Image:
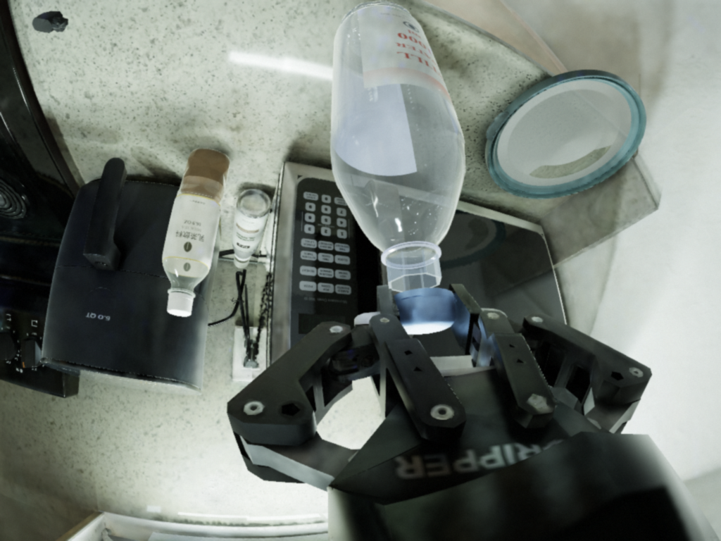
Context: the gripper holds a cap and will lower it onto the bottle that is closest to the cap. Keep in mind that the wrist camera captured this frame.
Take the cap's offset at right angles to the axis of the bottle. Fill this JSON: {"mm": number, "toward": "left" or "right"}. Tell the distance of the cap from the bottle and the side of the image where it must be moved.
{"mm": 2.6, "toward": "left"}
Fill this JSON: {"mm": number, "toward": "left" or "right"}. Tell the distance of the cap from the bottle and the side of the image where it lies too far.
{"mm": 2.6, "toward": "right"}
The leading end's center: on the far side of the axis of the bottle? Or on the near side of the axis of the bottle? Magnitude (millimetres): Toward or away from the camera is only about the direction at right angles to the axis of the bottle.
9.9 mm to the far side
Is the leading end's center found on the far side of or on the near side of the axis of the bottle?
far side
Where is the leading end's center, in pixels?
(421, 297)
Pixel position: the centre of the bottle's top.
(414, 283)
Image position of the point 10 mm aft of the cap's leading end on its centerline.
(423, 317)
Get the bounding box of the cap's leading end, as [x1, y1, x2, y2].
[389, 286, 453, 306]
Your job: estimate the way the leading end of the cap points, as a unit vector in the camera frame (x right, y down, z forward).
[-0.02, -0.92, 0.39]
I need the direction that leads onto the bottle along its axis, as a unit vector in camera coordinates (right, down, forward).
[-0.04, -0.92, 0.38]
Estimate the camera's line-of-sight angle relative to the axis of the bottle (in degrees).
70
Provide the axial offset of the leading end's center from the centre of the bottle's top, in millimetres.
4.4
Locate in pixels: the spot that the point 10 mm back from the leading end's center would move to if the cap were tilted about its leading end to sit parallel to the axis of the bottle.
(423, 317)
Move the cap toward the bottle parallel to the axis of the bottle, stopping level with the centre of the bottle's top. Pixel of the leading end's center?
(420, 289)
